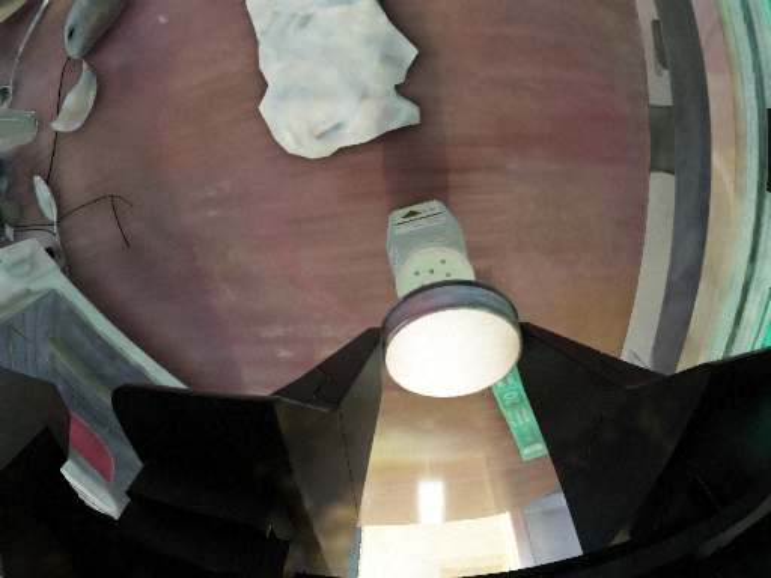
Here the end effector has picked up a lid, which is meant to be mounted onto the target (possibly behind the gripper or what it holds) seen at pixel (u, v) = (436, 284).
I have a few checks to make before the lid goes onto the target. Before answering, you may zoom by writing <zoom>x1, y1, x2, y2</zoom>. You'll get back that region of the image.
<zoom>270, 180, 560, 470</zoom>
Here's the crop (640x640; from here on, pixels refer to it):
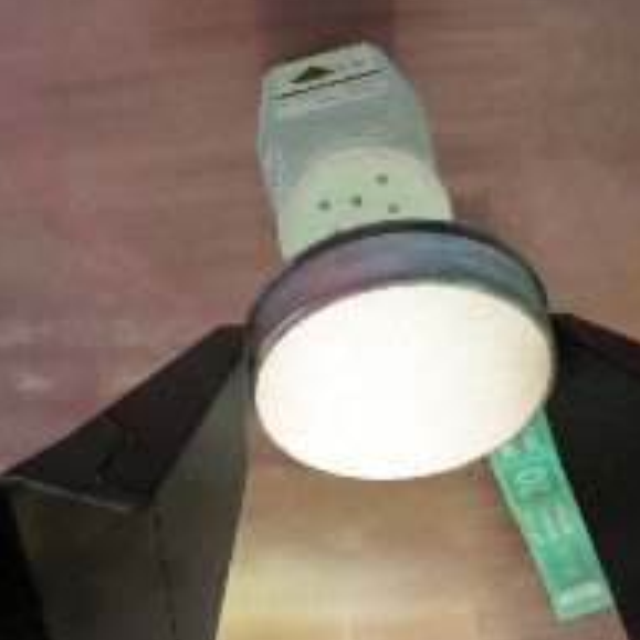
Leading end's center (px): [397, 339]
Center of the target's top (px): [367, 229]
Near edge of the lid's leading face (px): [362, 220]
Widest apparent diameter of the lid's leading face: 307 px
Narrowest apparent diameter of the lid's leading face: 213 px
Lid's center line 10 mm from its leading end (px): [404, 392]
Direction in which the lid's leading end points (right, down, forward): [0.04, -0.63, 0.78]
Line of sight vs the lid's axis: 47.0°
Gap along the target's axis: 59.0 mm
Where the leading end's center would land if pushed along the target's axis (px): [358, 194]
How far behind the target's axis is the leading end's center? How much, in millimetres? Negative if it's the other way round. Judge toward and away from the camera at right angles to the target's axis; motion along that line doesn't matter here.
-8.4
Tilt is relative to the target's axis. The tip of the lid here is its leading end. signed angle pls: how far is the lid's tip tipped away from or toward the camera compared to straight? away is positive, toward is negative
-14.0°
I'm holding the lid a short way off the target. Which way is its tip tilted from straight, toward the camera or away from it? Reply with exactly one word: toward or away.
toward
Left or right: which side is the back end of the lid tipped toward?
Left
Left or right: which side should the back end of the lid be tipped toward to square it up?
Right
